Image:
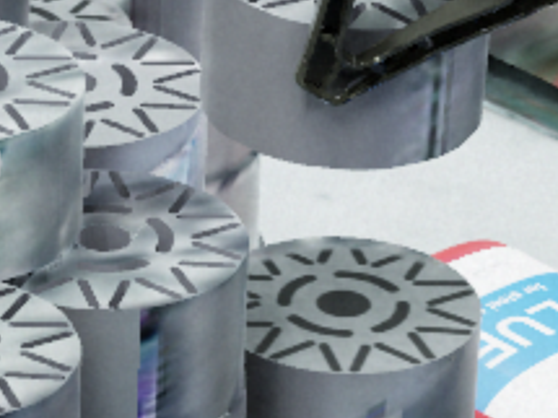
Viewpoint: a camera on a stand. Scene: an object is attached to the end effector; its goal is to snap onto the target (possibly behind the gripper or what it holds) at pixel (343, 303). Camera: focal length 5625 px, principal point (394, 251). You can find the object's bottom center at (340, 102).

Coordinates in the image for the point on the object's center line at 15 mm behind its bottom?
(344, 52)

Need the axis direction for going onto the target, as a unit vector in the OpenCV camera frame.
[-0.05, 0.87, 0.48]

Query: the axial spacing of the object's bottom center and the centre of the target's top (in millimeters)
60.3

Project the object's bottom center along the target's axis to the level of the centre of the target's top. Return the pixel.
(330, 302)

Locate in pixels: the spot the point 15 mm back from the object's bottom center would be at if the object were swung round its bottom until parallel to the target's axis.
(343, 51)

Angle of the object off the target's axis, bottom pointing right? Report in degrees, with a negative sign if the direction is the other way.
-1

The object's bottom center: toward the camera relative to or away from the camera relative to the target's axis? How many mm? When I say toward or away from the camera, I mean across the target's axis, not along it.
0.3 mm away

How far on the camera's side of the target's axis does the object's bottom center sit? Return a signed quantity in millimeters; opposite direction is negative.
-0.3

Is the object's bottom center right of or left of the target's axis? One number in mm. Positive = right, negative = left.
-3.4
